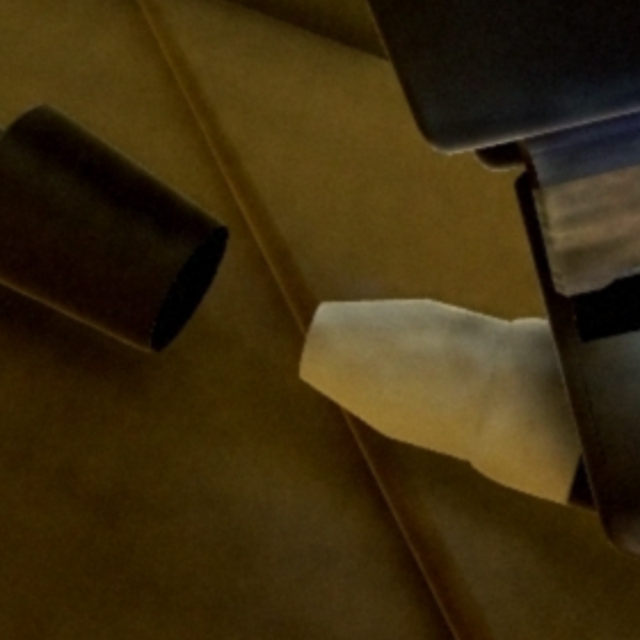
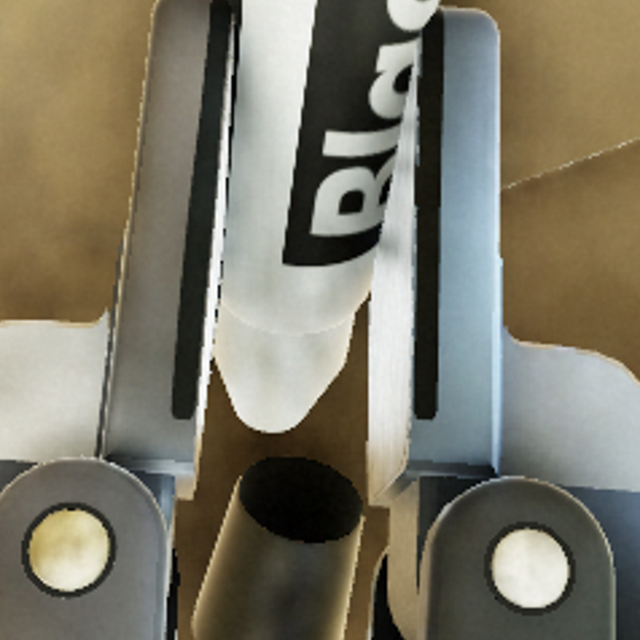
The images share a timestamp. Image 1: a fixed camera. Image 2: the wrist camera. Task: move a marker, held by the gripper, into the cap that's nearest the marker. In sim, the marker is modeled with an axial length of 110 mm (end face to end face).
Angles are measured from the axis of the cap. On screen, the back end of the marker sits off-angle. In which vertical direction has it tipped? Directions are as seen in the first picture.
Up
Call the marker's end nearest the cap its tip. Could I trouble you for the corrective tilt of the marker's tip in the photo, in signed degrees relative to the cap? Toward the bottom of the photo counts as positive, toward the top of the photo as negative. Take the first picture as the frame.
-14°
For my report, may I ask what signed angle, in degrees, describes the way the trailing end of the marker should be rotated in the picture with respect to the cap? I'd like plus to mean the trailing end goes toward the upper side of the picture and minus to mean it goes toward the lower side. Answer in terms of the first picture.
-14°
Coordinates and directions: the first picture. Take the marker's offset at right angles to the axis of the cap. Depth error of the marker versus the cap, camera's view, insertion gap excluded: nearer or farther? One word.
farther
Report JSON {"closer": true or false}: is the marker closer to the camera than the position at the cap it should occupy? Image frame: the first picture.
{"closer": false}
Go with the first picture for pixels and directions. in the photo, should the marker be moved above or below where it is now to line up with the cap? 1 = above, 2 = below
2
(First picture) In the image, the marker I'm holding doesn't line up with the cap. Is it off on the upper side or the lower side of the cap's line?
upper
